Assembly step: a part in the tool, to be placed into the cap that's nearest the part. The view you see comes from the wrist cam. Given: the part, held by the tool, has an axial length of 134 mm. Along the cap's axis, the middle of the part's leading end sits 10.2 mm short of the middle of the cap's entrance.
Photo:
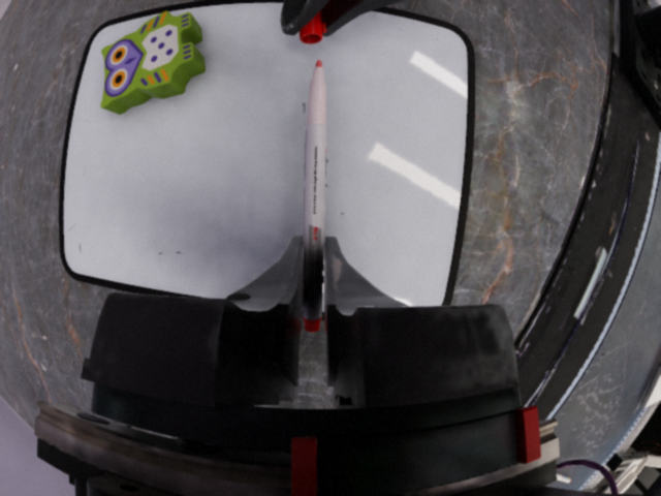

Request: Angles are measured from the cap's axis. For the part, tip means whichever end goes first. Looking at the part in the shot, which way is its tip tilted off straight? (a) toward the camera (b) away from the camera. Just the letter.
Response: a
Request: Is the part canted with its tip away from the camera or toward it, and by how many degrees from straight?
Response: Tip toward the camera, 4°
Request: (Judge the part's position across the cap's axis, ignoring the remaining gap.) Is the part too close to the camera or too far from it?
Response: Too far
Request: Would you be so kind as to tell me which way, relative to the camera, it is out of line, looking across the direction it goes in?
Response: Away from the camera
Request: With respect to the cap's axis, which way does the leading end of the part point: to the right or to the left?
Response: Right
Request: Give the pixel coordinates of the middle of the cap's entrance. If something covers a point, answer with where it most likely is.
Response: [311, 38]
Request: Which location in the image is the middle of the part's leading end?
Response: [319, 60]
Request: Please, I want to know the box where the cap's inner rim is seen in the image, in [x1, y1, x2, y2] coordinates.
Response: [301, 34, 320, 43]
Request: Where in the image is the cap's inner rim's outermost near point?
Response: [310, 34]
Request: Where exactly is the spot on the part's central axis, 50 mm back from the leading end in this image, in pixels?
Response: [315, 163]
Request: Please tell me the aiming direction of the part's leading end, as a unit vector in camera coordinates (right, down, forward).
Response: [0.03, -0.97, -0.25]
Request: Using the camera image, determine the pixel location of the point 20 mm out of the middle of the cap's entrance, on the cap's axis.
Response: [314, 75]
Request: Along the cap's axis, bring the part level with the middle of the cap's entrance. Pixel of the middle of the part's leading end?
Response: [317, 42]
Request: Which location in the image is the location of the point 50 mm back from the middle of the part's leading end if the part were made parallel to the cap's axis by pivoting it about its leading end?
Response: [327, 162]
